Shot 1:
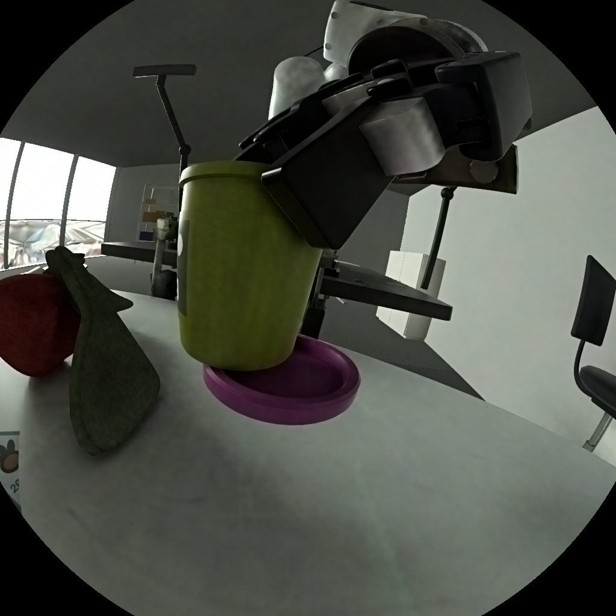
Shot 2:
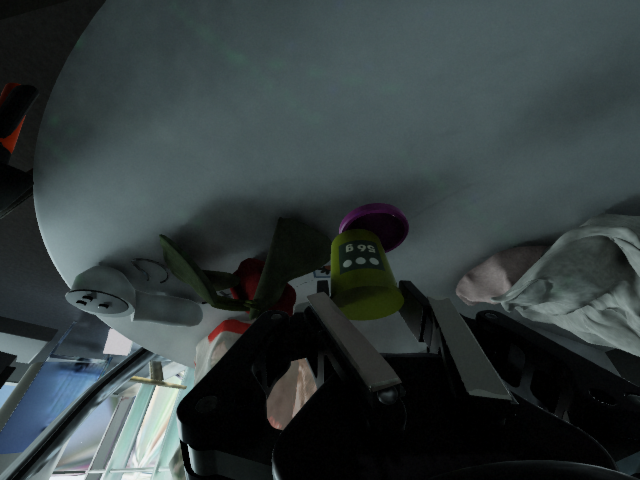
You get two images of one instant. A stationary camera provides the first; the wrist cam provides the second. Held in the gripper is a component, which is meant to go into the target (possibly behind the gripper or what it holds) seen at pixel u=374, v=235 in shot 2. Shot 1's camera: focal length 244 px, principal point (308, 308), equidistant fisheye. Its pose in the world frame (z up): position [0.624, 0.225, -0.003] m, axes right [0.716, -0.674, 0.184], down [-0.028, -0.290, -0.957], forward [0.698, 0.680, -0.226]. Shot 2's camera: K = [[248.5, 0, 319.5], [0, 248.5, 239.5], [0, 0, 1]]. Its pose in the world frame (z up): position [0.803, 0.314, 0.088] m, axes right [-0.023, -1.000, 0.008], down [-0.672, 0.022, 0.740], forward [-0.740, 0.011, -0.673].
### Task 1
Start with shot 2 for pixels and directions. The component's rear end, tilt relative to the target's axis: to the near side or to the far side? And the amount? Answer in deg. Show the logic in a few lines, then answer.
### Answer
If it were straight, the component would be seen about 49° from end-on
It's seen about 50° from end-on
Its rear end leans 50 - 49 = 1° to the far side, so its leading end points to the near side
Answer: Far side, 1°
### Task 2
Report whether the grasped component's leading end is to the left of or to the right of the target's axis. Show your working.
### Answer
Leading end at (355, 245), target at (374, 235)
Gap along the axis ≈ 0.6 mm
Pushed straight in, it lands at (355, 244)
Its miss has a component of 20.1 px left
Scale that way ≈ 1.36 px/mm
Offset = 20.1 / 1.36 = 14.8 mm
Answer: Left
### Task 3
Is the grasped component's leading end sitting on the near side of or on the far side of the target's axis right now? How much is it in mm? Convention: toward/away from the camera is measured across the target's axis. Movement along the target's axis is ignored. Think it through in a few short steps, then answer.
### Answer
Shot 2: leading end at (355, 245), target at (374, 235)
Shot 1: leading end at (236, 343), target at (284, 357)
Let g be the gap along the axis, d the offset away from shot 2's camera, and s the offset to the right in shot 2
s ≈ -14.7 mm
In shot 2 it looks 4.6 mm out along the axis: 0.74 g + 0.67 d + 0.04 s = 4.6
In shot 1 it looks 1.7 mm out along the axis: 0.9 g - 0.35 d - 0.25 s = 1.7
Solving: g = 0.6 mm, d = 7.1 mm
Answer: Far side, 7.1 mm
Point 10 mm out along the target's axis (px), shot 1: (289, 328)
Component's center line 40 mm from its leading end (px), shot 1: (252, 217)
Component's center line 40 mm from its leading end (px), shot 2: (361, 291)
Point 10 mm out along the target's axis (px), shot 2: (376, 245)
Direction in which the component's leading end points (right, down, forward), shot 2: [0.00, -0.75, 0.66]
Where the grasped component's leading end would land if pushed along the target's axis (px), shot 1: (236, 345)
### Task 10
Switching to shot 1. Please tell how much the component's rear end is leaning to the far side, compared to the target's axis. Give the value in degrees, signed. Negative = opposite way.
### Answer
0
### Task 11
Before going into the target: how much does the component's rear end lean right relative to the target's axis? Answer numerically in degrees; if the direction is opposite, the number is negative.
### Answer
-1
